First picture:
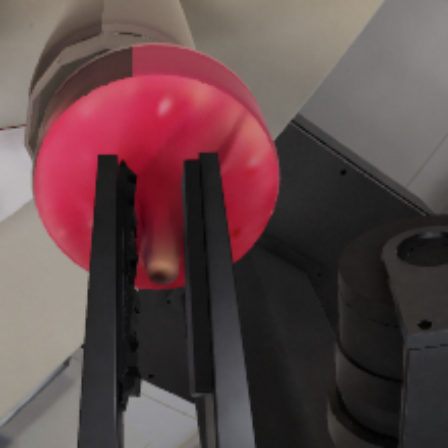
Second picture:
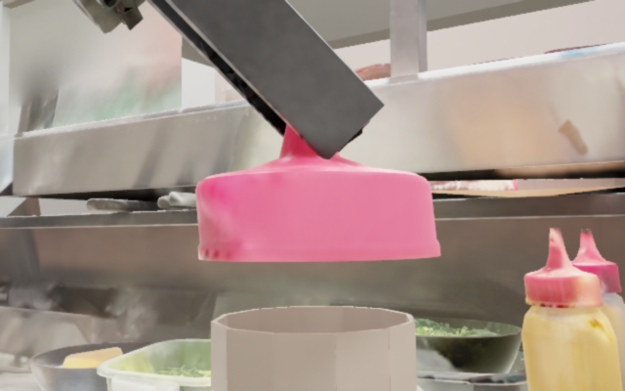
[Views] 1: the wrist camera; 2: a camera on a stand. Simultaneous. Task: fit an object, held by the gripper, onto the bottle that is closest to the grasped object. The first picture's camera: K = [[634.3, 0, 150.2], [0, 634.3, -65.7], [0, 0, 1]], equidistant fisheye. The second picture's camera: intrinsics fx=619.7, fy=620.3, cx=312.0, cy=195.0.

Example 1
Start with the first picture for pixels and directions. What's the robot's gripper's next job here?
Move the object 0.0099 m to the left and 0.0010 m away from the viewer. Then guide it straight on.
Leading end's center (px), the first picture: (153, 154)
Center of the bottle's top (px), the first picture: (117, 135)
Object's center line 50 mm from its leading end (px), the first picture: (160, 252)
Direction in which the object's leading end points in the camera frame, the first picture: [-0.02, -0.05, 1.00]
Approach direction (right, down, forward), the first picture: [-0.02, -0.04, 1.00]
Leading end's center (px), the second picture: (319, 256)
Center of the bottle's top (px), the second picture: (313, 317)
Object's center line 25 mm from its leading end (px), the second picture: (317, 159)
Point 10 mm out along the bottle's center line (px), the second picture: (313, 280)
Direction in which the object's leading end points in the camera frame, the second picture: [0.02, 1.00, -0.06]
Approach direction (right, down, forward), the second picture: [0.01, 1.00, -0.06]
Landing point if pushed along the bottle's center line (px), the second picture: (319, 322)
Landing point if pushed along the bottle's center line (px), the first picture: (151, 132)
